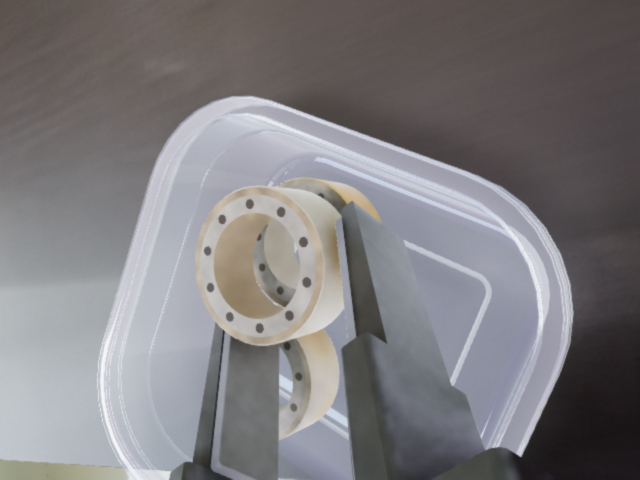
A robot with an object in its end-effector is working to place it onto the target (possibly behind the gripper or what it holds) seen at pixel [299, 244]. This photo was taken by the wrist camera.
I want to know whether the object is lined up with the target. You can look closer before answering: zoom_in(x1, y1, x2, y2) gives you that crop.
zoom_in(180, 180, 470, 470)
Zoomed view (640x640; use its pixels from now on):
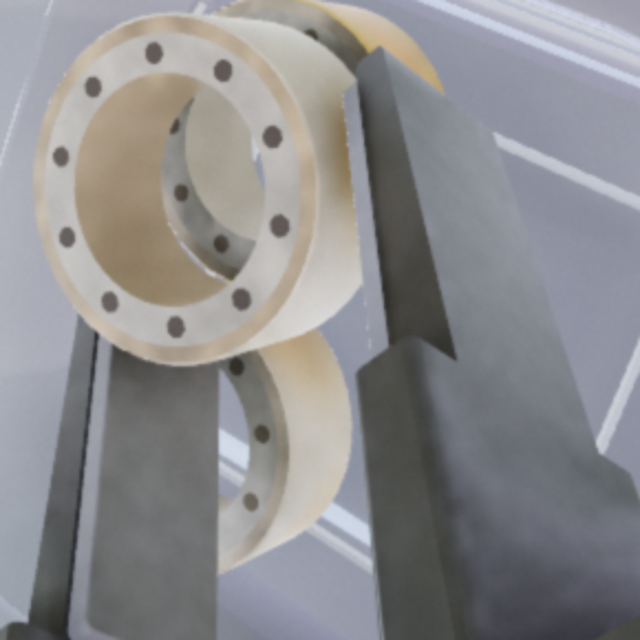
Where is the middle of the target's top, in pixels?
(264,143)
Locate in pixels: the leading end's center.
(247,181)
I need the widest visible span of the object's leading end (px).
322
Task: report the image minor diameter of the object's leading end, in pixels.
270
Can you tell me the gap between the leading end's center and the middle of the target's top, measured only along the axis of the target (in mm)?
12.8
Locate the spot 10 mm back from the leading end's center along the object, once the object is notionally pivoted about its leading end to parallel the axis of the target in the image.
(202,184)
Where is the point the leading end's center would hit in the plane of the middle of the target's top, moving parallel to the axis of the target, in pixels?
(299,178)
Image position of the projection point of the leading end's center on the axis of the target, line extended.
(211,143)
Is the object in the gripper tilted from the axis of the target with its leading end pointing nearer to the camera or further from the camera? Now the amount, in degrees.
1° further
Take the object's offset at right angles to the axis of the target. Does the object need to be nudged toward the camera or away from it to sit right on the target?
Away from it
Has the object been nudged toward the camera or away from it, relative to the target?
Toward it
